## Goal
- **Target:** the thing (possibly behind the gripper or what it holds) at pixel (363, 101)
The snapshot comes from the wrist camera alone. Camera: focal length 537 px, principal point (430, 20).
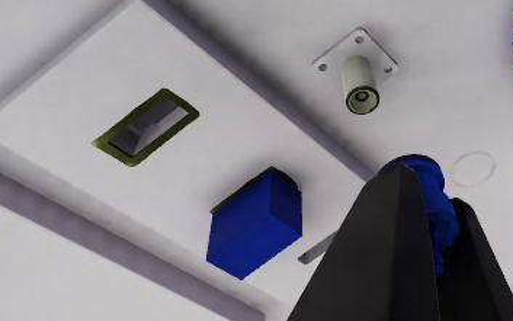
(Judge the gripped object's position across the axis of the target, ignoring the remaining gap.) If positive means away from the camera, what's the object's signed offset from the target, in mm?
+3.0 mm

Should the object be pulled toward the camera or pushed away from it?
pulled

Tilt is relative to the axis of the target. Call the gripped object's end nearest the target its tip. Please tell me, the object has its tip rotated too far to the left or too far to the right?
Too far to the left.

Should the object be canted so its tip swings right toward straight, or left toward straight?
Right

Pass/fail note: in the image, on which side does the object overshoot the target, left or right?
Right

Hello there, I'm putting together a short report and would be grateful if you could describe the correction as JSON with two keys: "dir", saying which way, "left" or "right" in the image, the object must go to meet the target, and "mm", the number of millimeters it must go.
{"dir": "left", "mm": 5.7}
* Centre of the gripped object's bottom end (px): (407, 179)
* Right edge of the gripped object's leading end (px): (441, 169)
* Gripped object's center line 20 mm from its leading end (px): (432, 260)
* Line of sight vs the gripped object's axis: 46.0 degrees
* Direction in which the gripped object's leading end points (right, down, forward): [-0.25, -0.46, 0.85]
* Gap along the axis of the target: 25.6 mm
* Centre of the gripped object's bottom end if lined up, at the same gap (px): (378, 176)
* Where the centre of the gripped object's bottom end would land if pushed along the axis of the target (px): (387, 105)
